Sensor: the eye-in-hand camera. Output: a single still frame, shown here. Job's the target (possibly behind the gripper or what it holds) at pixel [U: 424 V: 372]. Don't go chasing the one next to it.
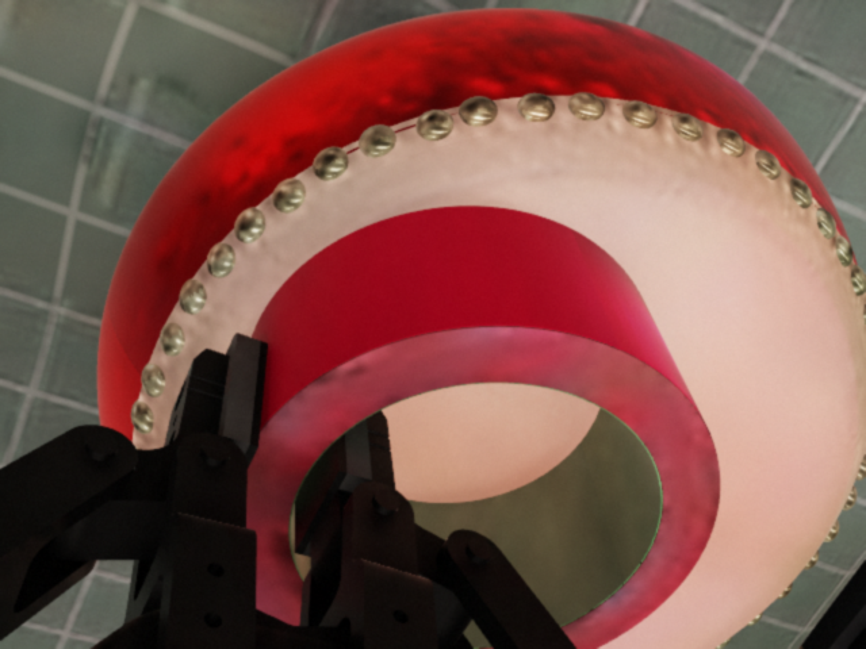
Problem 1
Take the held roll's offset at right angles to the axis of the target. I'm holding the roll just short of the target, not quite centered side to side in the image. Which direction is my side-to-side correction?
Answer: Leftward.

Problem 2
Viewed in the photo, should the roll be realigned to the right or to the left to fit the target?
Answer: Left

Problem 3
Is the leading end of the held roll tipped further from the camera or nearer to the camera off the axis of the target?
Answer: Nearer

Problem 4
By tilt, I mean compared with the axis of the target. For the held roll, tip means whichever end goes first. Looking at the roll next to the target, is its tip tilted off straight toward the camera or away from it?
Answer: Its tip is tilted off toward the camera.

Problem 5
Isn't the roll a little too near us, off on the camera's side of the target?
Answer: No

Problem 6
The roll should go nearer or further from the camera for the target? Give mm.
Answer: Nearer, 1 mm.

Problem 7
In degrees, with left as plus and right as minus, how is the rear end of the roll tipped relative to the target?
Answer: +4.1°

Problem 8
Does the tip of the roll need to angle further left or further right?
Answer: Further left

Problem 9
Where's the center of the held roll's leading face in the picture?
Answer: [455, 391]

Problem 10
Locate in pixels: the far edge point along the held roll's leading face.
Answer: [491, 531]

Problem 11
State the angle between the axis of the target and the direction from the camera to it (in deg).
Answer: 31.3°

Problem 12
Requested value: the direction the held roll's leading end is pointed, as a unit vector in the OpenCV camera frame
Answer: [-0.08, -0.57, 0.81]

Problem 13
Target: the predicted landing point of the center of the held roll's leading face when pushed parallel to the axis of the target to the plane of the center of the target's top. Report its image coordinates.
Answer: [449, 370]
